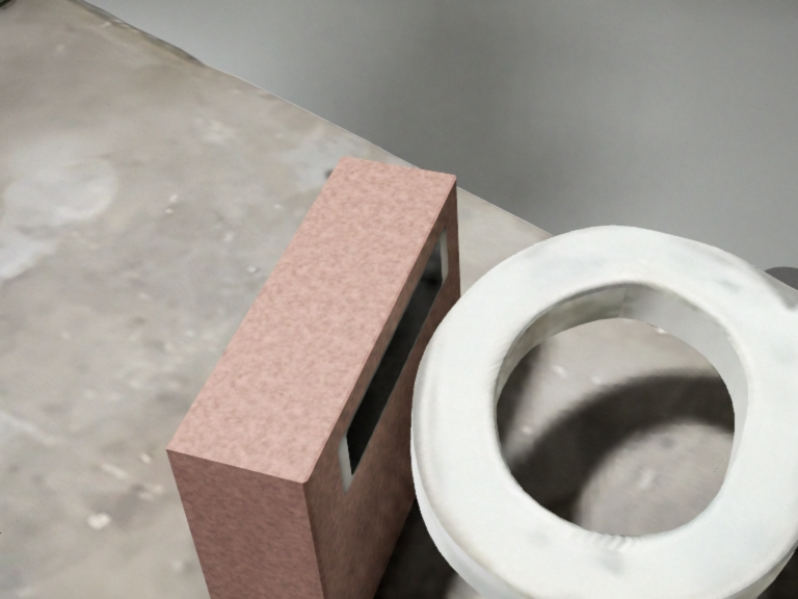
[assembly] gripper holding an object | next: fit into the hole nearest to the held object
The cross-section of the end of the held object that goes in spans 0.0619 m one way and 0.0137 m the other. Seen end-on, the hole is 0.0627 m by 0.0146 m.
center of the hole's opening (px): (398, 351)
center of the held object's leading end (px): (417, 383)
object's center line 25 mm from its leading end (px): (527, 408)
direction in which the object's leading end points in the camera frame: [-0.97, -0.21, 0.13]
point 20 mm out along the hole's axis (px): (483, 369)
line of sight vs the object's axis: 84°
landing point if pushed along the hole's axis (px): (389, 377)

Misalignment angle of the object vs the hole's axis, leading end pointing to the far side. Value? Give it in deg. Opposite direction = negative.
-9

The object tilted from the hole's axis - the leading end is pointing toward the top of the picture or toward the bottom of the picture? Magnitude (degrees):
0°

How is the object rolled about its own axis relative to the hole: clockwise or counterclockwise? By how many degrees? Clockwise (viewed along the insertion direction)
10° counterclockwise

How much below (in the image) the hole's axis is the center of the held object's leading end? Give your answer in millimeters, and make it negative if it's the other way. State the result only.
6.2

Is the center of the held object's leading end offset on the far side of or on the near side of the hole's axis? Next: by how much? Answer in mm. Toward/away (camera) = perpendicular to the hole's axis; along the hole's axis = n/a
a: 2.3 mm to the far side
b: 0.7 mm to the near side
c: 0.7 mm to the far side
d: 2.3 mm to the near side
d
